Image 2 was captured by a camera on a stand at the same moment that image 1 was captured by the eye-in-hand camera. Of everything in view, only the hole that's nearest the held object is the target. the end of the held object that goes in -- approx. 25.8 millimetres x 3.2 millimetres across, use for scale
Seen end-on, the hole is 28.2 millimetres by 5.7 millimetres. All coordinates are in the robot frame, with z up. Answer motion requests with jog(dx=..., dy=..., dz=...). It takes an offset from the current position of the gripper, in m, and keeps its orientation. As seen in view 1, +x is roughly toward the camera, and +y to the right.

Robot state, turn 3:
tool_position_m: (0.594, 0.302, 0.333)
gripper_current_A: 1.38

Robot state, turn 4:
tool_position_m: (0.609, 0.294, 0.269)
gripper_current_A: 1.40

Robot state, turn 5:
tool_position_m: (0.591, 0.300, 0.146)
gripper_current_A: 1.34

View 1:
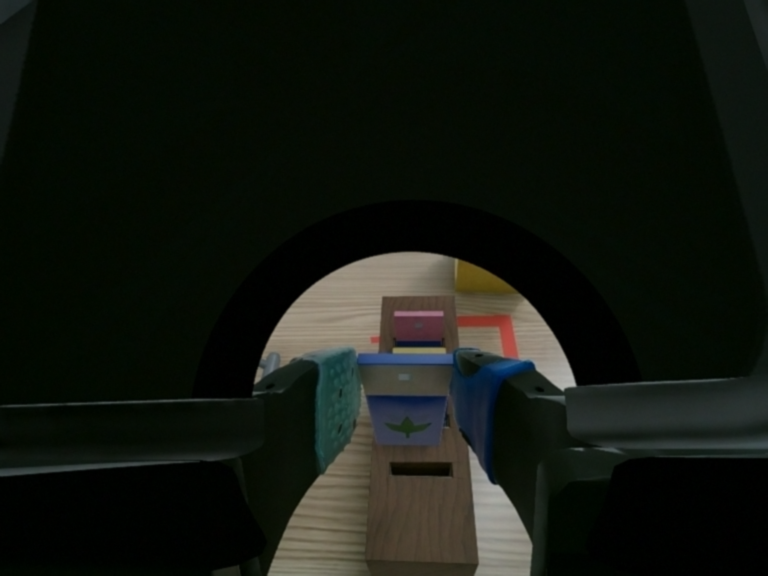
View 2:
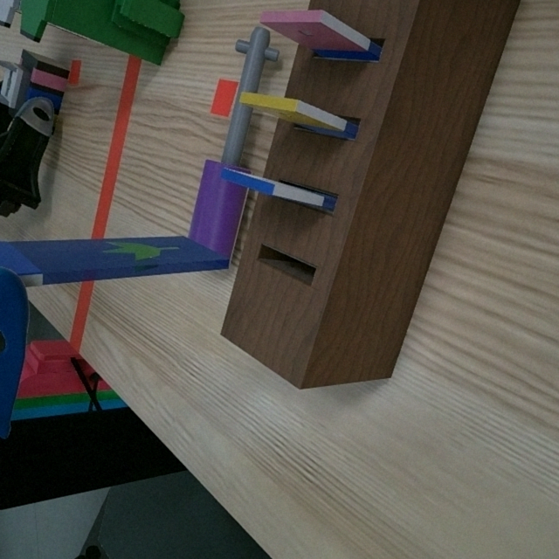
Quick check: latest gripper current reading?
1.34 A
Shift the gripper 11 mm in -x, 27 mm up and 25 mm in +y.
jog(dx=-0.011, dy=0.025, dz=0.027)
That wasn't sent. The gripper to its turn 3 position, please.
jog(dx=0.003, dy=0.002, dz=0.187)
